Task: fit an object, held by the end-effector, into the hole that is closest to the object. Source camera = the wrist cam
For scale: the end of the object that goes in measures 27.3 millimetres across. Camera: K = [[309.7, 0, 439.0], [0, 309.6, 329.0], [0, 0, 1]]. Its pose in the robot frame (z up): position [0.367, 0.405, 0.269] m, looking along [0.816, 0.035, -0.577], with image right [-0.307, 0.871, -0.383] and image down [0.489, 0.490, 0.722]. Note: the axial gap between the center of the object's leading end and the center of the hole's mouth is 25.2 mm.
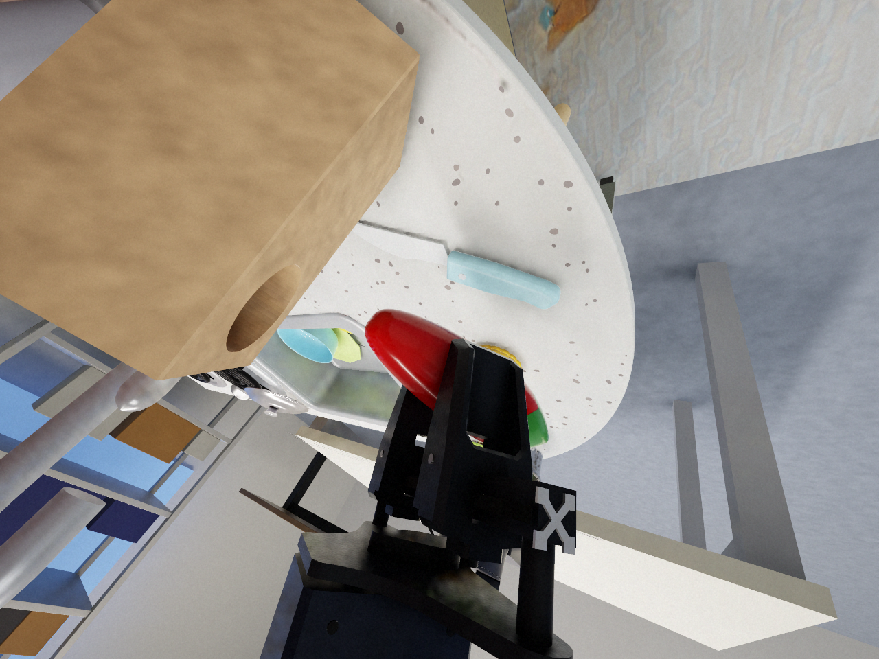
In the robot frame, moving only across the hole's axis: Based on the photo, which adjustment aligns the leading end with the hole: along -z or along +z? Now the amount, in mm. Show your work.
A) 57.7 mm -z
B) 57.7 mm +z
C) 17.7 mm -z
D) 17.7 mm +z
Move toward the bottom of the picture ≈ 14.6 mm, along [0.44, -0.07, 0.90]
Move to the far side ≈ -10.4 mm, along [0.88, -0.14, -0.44]
z: 14.6 × 0.9 + -10.4 × -0.44 = 17.7 mm
Answer: D
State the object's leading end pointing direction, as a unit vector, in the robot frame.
[-0.26, -0.97, 0.04]
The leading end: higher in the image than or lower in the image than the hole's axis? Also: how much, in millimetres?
14.6 mm higher
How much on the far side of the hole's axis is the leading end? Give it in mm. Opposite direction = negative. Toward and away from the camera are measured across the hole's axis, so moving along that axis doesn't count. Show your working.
Leading end at [369, 318], hole at [267, 308]
Gap along the axis ≈ 25.2 mm
Pushed straight in, it lands at [305, 275]
Its miss has a component of 10.2 px to the far side
Scale that way ≈ 0.98 px/mm
Offset = 10.2 / 0.98 = 10.4 mm
Answer: +10.4
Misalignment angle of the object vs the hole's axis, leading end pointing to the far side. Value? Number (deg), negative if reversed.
-7
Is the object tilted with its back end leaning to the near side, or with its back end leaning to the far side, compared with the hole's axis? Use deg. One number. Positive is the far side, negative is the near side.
+7
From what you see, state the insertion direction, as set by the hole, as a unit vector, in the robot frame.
[-0.15, -0.99, 0.00]
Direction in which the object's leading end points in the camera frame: [-0.78, -0.57, -0.27]
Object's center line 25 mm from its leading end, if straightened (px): [429, 358]
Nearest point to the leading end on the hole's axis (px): [342, 355]
